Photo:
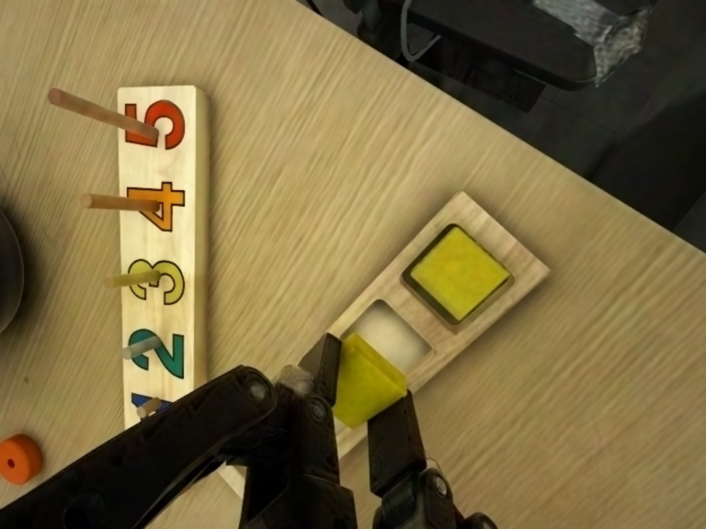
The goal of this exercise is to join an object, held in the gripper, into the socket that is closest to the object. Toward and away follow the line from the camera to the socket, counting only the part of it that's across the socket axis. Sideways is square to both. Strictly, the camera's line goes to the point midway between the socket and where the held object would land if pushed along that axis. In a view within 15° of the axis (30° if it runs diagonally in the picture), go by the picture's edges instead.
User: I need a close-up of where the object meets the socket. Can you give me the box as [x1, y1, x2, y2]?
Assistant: [250, 260, 490, 500]
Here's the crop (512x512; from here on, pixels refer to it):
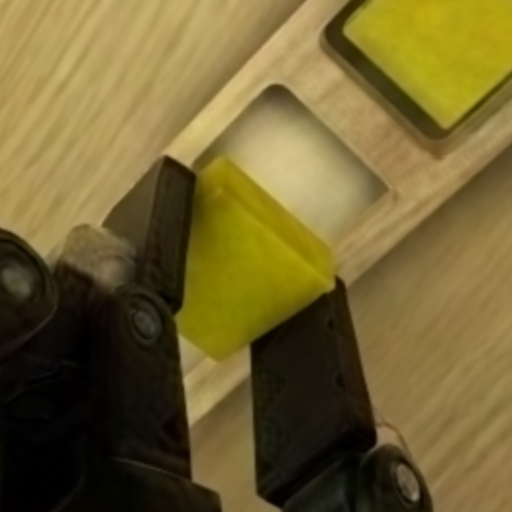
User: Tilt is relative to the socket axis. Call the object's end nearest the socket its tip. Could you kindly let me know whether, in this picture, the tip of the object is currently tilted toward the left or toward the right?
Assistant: The tip is tilted toward the left.
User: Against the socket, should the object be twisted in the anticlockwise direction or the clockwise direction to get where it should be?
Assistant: anticlockwise
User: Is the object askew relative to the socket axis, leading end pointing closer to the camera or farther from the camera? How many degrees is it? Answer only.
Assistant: 12.3° closer
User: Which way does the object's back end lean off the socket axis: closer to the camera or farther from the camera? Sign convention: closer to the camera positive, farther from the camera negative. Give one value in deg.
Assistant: -12.3
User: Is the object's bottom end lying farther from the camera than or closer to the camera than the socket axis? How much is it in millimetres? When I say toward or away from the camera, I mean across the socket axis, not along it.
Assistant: 4 mm farther
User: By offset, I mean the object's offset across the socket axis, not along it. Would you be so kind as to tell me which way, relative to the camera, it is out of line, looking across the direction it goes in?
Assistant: Away from the camera
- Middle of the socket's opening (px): [281, 191]
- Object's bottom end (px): [222, 242]
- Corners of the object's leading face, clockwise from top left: [112, 237], [223, 150], [333, 247], [221, 322]
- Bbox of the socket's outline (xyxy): [170, 76, 401, 301]
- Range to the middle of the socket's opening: 17.3 cm
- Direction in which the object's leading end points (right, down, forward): [0.06, -0.41, 0.91]
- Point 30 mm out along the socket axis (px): [256, 246]
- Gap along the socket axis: 29 mm
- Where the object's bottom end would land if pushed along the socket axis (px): [251, 191]
